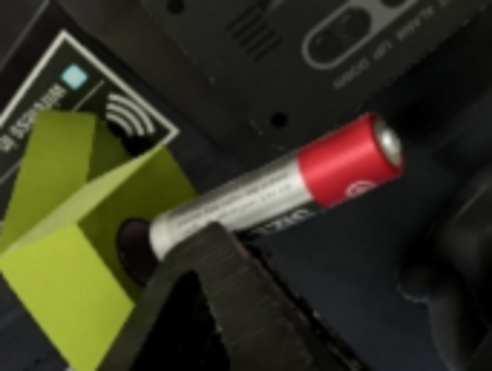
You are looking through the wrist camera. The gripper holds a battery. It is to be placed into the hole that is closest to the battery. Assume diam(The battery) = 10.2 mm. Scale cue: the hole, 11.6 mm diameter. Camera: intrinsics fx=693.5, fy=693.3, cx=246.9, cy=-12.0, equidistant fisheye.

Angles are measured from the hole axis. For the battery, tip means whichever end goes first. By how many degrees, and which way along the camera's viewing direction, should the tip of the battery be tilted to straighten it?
2° away from the camera

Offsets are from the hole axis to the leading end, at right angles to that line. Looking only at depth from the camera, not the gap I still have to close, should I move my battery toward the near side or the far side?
Toward the near side.
